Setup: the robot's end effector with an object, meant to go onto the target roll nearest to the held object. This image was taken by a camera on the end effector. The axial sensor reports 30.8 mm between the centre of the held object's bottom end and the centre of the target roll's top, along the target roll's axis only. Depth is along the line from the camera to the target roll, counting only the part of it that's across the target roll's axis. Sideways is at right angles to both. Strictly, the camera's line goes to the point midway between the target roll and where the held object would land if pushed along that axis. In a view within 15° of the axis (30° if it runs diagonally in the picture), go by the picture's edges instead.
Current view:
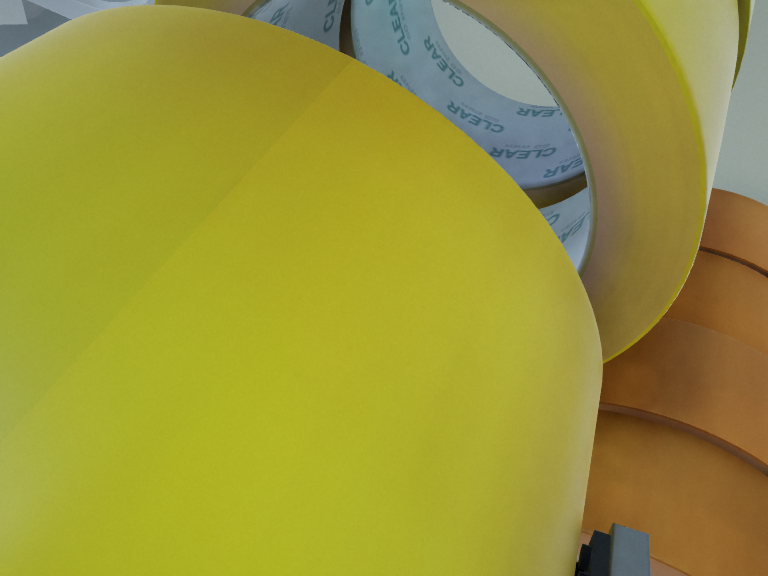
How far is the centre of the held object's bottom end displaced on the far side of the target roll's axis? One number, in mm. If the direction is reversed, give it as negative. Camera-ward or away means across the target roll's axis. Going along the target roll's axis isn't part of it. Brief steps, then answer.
Leading end at (277, 325), target roll at (383, 195)
Gap along the axis ≈ 30.8 mm
Pushed straight on, it lands at (353, 233)
Its miss has a component of 48.5 px away from the camera
Scale that way ≈ 3.07 px/mm
Offset = 48.5 / 3.07 = 15.8 mm
=> 15.8
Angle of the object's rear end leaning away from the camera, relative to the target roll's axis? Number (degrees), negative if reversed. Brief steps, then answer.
If it were straight, the object would be seen about 61° from end-on
It's seen about 59° from end-on
Its rear end leans 61 - 59 = 2° towards the camera, so its leading end points away from the camera
=> -2
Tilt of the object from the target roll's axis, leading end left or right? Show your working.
Leading end at (277, 325)
30 mm back along its center line: (191, 455)
If it were straight, that would be at (176, 448)
The difference has a component of 16.0 px right
At about 6.04 px/mm, that's 16.0 / 6.04 = 2.6 mm
Its rear end leans asin(2.6 / 30) = 5° that way, so its leading end points left
=> left
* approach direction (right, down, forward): [0.45, -0.65, 0.61]
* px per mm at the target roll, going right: 4.8
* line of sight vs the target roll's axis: 45 degrees
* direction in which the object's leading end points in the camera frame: [0.36, -0.68, 0.64]
